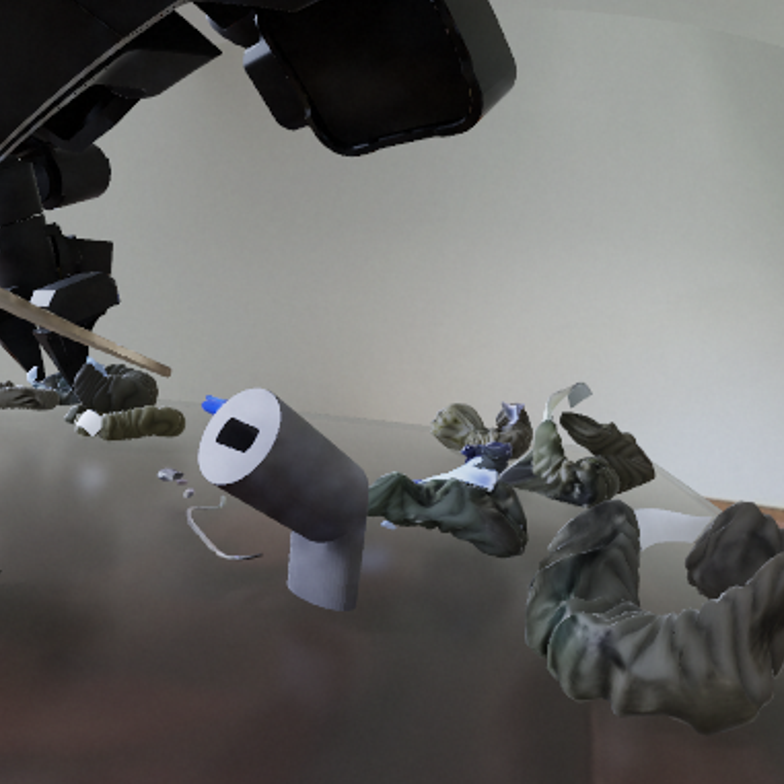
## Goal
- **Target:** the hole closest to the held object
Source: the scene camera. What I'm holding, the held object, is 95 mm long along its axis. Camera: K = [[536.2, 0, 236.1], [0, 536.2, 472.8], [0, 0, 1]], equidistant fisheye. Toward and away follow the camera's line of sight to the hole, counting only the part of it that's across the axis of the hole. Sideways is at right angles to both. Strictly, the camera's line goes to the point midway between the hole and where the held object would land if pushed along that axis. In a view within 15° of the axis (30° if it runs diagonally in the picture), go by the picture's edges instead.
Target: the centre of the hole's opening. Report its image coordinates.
[237, 434]
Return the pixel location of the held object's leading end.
[171, 374]
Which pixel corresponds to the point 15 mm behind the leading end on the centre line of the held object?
[85, 333]
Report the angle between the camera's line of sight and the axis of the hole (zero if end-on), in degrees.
53
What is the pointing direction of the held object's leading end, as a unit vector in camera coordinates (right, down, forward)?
[0.72, 0.28, 0.64]
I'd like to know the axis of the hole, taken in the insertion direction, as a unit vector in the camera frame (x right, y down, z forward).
[0.65, 0.41, 0.64]
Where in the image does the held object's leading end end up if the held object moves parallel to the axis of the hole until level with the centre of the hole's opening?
[226, 413]
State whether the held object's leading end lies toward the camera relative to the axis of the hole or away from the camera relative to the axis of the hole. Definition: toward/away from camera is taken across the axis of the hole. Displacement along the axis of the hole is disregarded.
away
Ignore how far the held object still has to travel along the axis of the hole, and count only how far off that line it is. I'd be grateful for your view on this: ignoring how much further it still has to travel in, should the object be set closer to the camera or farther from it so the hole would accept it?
closer
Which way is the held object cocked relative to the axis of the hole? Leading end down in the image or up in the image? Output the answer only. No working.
up
